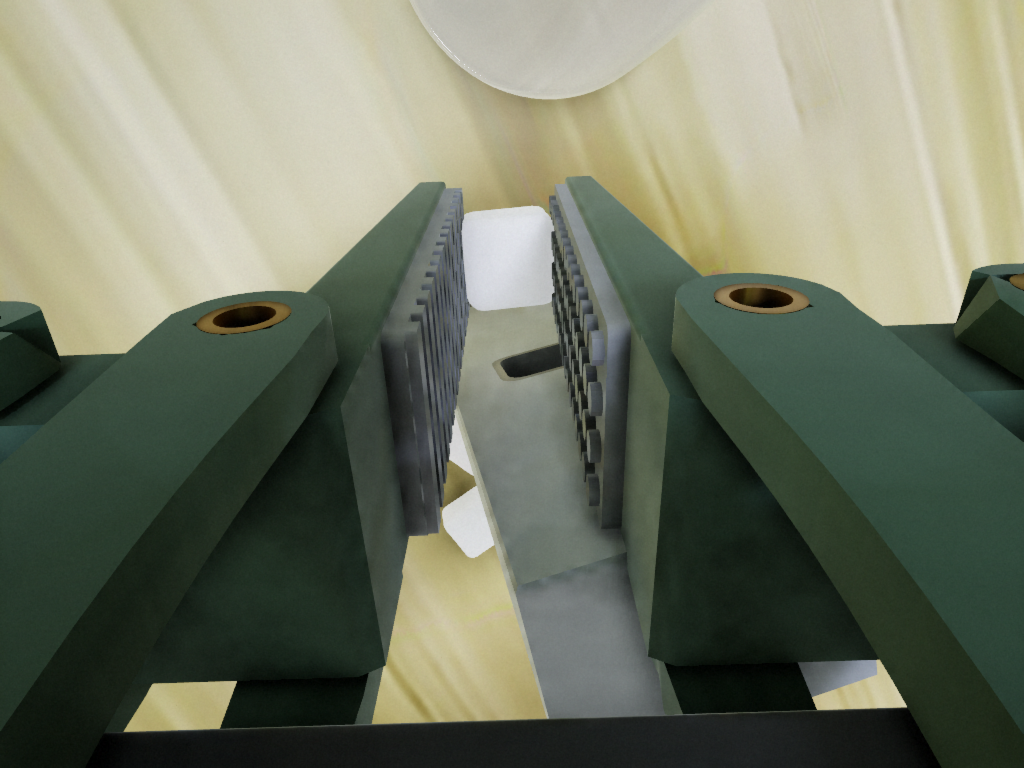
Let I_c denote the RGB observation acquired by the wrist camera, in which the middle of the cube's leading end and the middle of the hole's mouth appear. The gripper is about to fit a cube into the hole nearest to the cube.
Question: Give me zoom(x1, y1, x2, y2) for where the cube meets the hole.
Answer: zoom(380, 200, 700, 520)
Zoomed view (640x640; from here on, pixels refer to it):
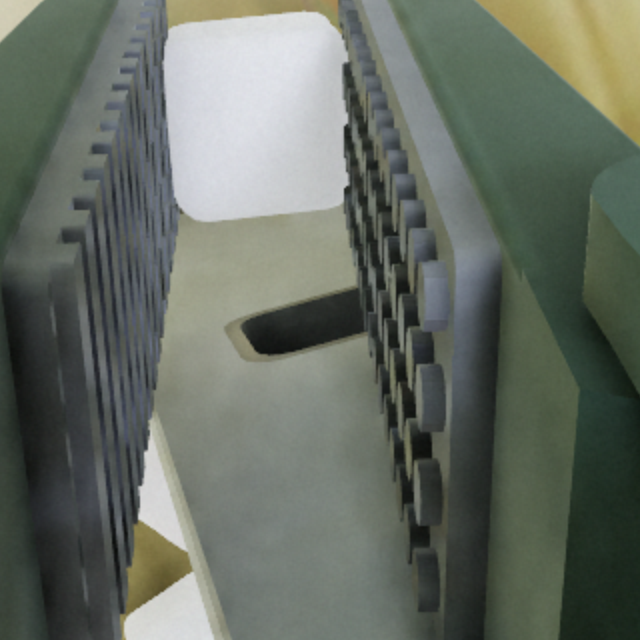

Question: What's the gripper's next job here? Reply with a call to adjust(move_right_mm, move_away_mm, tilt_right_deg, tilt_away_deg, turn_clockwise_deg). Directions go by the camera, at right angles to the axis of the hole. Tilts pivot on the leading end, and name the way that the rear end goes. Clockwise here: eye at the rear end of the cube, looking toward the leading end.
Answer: adjust(4.7, 1.7, -8, 6, -5)

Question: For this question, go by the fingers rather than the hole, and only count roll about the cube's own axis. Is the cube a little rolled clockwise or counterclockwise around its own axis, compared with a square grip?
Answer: Counterclockwise

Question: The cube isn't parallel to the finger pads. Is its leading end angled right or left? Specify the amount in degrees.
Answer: Right, 3°
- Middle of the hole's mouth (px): (339, 314)
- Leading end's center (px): (263, 202)
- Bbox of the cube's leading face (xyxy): [177, 178, 352, 228]
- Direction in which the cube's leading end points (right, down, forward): [0.08, 0.91, 0.41]
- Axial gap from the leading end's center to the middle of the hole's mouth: 13 mm
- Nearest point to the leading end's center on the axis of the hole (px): (311, 187)
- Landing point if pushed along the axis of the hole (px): (293, 330)
